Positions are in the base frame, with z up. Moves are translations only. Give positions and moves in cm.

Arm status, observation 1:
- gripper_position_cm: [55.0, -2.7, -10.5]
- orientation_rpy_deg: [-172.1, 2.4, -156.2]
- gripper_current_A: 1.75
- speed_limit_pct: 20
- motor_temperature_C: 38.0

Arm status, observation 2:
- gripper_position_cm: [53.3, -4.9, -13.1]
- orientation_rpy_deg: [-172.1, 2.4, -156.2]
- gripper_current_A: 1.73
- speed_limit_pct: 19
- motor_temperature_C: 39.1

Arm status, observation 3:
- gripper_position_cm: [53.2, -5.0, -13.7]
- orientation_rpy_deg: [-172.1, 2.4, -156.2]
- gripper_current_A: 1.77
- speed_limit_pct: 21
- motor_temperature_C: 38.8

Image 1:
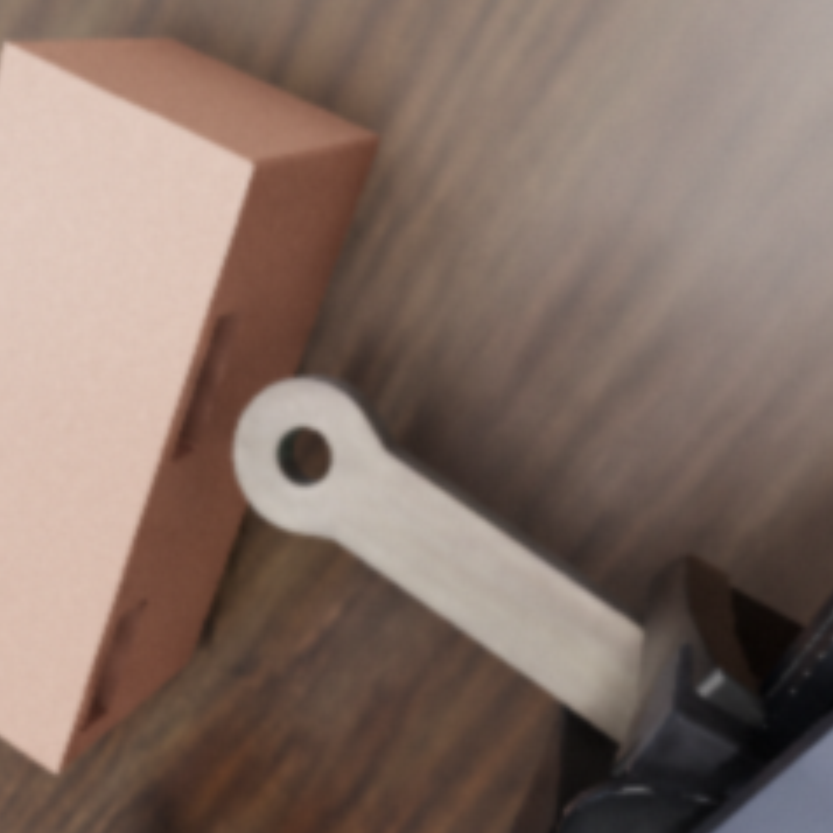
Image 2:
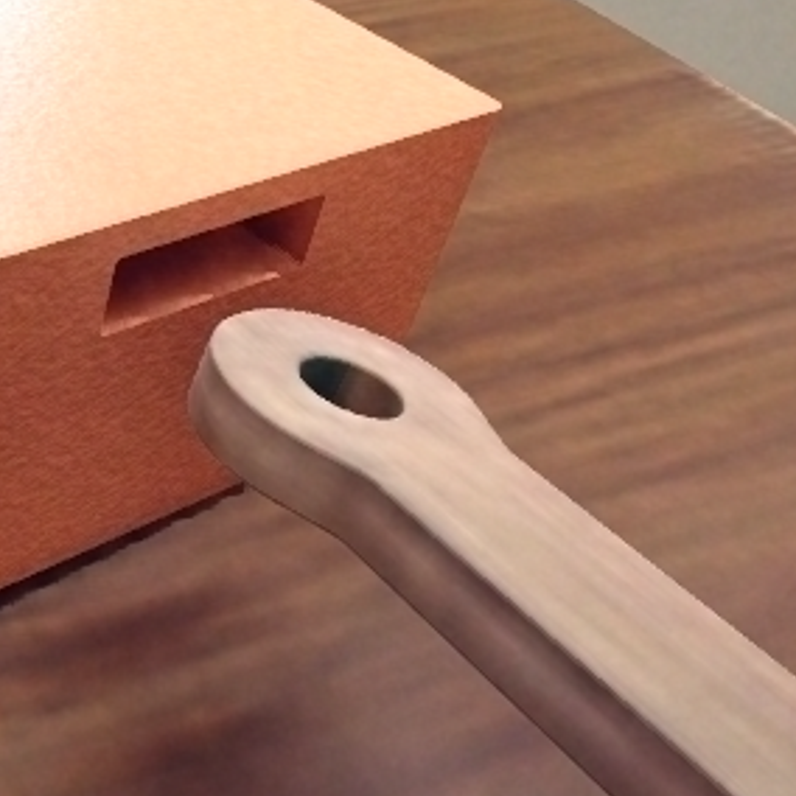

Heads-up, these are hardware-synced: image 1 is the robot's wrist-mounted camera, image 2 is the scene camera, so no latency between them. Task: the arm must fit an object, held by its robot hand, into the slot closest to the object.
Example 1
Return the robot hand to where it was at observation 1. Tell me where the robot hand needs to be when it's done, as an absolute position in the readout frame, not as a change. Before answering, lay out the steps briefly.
Now at [53.2, -5.0, -13.7]
Move by [1.8, 2.3, 3.2]
x: 53.2 + 1.8 = 55.0
y: -5.0 + 2.3 = -2.7
z: -13.7 + 3.2 = -10.5
Answer: [55.0, -2.7, -10.5]
